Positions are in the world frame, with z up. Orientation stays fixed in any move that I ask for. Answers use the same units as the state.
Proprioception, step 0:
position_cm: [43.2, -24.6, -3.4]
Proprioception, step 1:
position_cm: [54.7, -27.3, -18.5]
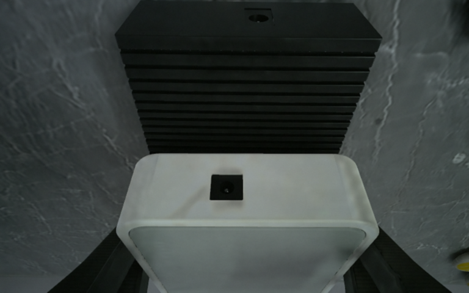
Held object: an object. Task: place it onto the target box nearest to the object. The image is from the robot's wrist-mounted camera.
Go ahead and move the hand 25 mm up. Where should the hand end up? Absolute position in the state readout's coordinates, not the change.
[54.7, -27.3, -16.0]
